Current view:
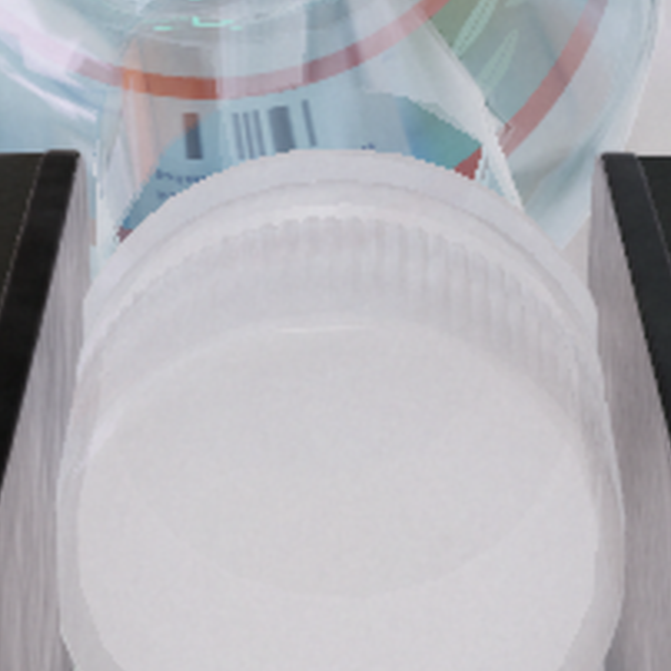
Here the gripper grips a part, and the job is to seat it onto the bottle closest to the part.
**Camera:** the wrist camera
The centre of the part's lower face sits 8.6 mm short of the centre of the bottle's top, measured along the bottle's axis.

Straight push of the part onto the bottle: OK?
No. Swing the part's back end 7 degrees right, pivoting on its leading end. Shift the part 2 mm towards the camera. Then guide it straight on.
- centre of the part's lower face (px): (339, 398)
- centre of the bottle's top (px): (318, 287)
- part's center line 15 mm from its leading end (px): (335, 580)
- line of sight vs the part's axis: 32 degrees
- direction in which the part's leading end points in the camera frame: [0.02, -0.27, 0.96]
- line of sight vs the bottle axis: 30 degrees
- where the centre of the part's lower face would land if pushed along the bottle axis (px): (321, 312)
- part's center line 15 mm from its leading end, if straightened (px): (375, 582)
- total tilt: 7 degrees
